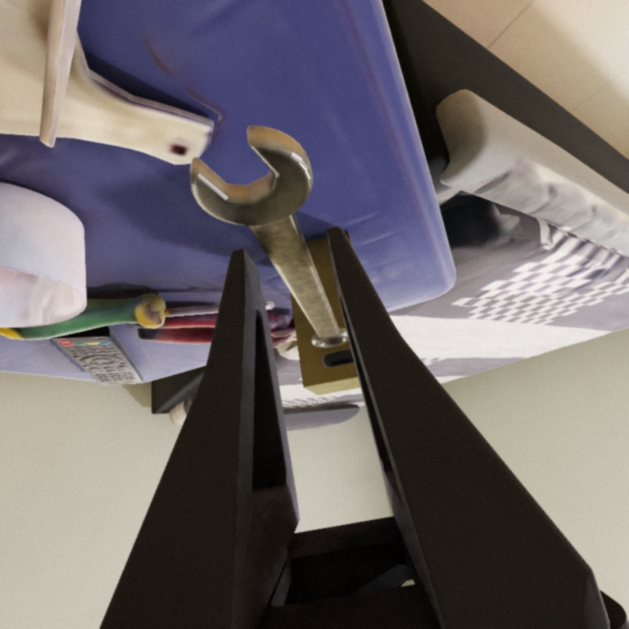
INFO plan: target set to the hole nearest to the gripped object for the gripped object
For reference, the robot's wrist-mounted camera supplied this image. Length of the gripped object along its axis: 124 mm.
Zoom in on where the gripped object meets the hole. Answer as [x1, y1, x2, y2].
[290, 290, 390, 390]
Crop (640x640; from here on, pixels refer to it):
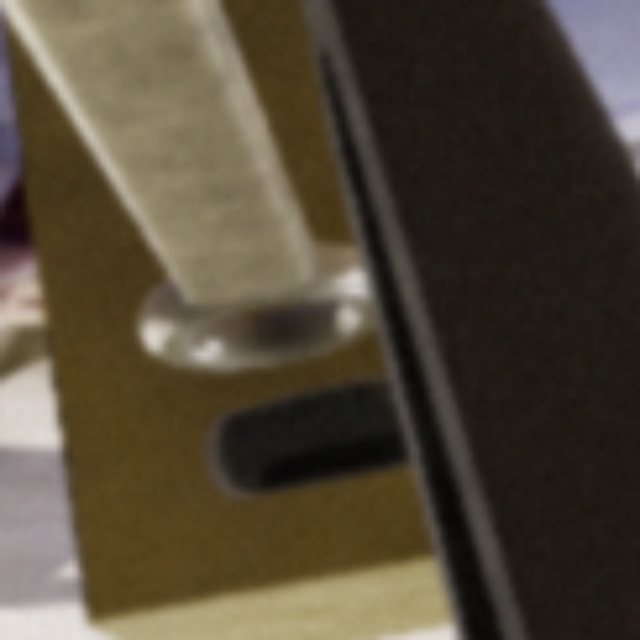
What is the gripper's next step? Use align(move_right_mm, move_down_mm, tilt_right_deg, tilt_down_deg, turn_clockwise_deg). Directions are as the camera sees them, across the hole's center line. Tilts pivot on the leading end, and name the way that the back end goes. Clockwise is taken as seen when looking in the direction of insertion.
align(-0.1, -0.2, -1, 2, 0)
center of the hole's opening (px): x=341, y=430
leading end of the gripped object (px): x=284, y=343
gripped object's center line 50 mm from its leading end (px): x=159, y=97
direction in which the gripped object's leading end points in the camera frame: [0.18, 0.34, 0.92]
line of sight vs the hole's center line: 13.9 deg
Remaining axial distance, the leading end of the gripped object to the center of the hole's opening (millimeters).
Can't tell exactly from nearly end-on: probably 27 to 49 mm. A side view would help.
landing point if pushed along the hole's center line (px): x=342, y=432
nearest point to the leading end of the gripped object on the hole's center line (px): x=283, y=341
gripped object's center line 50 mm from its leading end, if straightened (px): x=140, y=122
